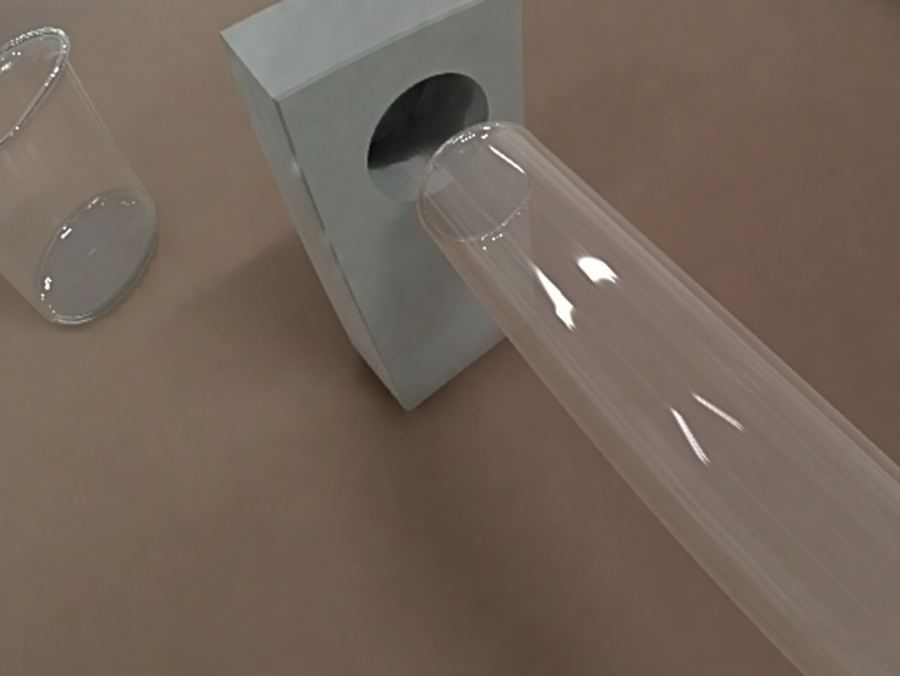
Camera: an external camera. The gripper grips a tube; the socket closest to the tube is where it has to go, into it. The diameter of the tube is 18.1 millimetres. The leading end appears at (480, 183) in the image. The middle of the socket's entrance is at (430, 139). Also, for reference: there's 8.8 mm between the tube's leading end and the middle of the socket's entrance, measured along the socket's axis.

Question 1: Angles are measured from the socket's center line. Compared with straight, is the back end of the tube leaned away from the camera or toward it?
Toward the camera

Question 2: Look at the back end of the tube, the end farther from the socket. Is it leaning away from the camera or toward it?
Toward it

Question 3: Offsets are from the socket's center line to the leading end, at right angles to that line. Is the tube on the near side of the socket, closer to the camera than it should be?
No

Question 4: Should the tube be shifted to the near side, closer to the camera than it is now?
Yes

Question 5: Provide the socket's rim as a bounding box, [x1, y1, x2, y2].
[367, 73, 488, 201]

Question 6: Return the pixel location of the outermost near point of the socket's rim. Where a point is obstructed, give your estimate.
(391, 104)

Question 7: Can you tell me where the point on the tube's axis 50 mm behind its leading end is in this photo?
(758, 477)

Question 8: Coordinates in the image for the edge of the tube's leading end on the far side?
(515, 215)

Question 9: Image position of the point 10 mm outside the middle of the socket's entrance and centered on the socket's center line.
(474, 178)

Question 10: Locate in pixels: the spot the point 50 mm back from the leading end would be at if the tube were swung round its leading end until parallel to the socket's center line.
(796, 452)

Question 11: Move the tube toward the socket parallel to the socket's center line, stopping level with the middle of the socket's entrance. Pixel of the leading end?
(441, 149)
